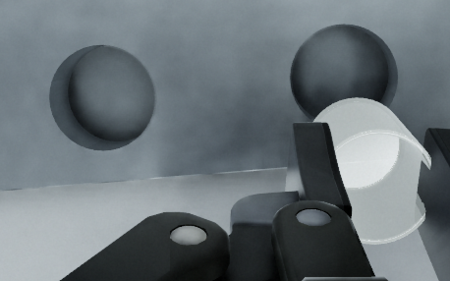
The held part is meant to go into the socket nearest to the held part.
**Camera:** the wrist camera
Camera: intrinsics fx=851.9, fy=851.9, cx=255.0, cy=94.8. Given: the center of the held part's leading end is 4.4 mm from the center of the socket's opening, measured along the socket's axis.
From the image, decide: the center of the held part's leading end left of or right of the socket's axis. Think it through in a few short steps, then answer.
Leading end at (354, 145), socket at (343, 77)
Gap along the axis ≈ 4.4 mm
Pushed straight in, it lands at (353, 142)
Its miss has a component of 9.7 px right
Scale that way ≈ 4.34 px/mm
Offset = 9.7 / 4.34 = 2.2 mm
Answer: right
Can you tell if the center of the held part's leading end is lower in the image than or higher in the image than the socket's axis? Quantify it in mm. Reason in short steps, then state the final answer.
Leading end at (354, 145), socket at (343, 77)
Gap along the axis ≈ 4.4 mm
Pushed straight in, it lands at (353, 142)
Its miss has a component of 64.7 px down in the image
Scale that way ≈ 4.32 px/mm
Offset = 64.7 / 4.32 = 15.0 mm
Answer: lower, 15.0 mm
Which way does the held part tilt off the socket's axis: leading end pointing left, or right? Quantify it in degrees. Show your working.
Leading end at (354, 145)
20 mm back along its center line: (369, 173)
If it were straight, that would be at (362, 157)
The difference has a component of 7.2 px right
At about 4.94 px/mm, that's 7.2 / 4.94 = 1.5 mm
Its back end leans asin(1.5 / 20) = 4° that way, so its leading end points left
Answer: left, 4°
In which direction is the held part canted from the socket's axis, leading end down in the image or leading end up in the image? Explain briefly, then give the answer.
Leading end at (354, 145)
20 mm back along its center line: (369, 173)
If it were straight, that would be at (362, 157)
The difference has a component of 16.2 px down in the image
At about 4.88 px/mm, that's 16.2 / 4.88 = 3.3 mm
Its back end leans asin(3.3 / 20) = 9° that way, so its leading end points up in the image
Answer: up
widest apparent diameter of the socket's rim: 108 px
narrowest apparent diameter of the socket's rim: 106 px
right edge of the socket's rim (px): (398, 78)
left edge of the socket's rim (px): (290, 77)
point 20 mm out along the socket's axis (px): (350, 82)
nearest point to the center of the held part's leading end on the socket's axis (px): (345, 78)
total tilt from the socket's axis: 10°
